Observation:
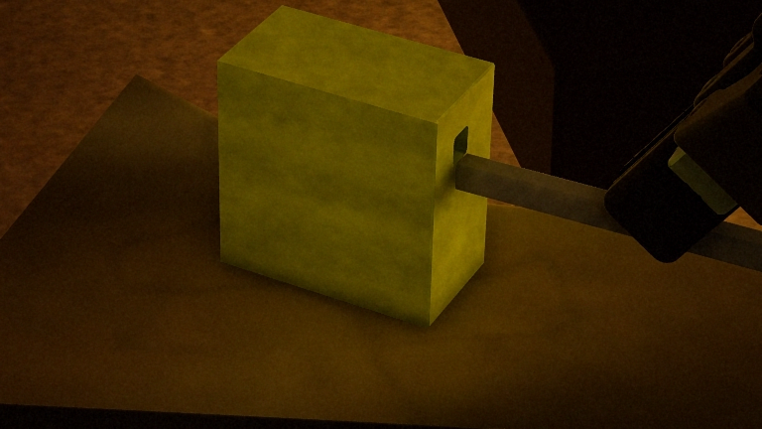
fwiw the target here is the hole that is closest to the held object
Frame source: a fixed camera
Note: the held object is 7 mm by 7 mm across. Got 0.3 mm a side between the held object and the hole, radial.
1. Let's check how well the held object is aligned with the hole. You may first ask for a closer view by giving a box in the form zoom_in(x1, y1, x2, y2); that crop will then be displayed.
zoom_in(410, 60, 580, 230)
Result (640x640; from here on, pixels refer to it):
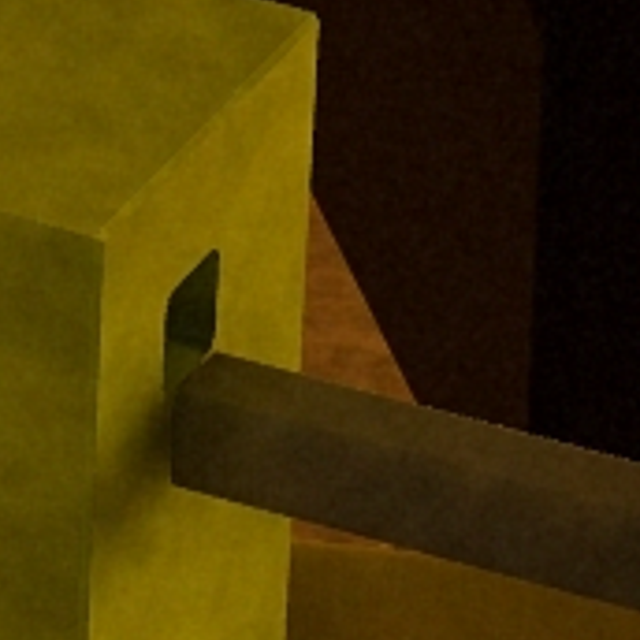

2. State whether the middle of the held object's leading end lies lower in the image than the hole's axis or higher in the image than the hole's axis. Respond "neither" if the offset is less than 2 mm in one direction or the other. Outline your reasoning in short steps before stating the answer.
Leading end at x=195, y=418, hole at x=190, y=322
Gap along the axis ≈ 1.5 mm
Pushed straight in, it lands at x=174, y=412
Its miss has a component of 91.4 px down in the image
Scale that way ≈ 16.07 px/mm
Offset = 91.4 / 16.07 = 5.7 mm
So: lower

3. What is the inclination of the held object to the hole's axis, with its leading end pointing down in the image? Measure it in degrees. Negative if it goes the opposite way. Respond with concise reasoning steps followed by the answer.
Leading end at x=195, y=418
20 mm back along its center line: x=489, y=497
If it were straight, that would be at x=488, y=504
The difference has a component of 7.4 px up in the image
At about 16.27 px/mm, that's 7.4 / 16.27 = 0.5 mm
Its rear end leans asin(0.5 / 20) = 1° that way, so its leading end points down in the image
So: 1

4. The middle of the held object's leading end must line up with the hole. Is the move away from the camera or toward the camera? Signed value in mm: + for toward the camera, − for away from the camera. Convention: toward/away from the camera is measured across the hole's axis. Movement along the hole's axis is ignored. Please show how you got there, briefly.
Leading end at x=195, y=418, hole at x=190, y=322
Gap along the axis ≈ 1.5 mm
Pushed straight in, it lands at x=174, y=412
Its miss has a component of 10.1 px away from the camera
Scale that way ≈ 5.62 px/mm
Offset = 10.1 / 5.62 = 1.8 mm
So: 1.8

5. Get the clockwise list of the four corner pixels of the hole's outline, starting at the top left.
x=220, y=241, x=215, y=345, x=161, y=403, x=166, y=297

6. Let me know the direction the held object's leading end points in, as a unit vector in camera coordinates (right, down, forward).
[-0.89, -0.25, 0.38]
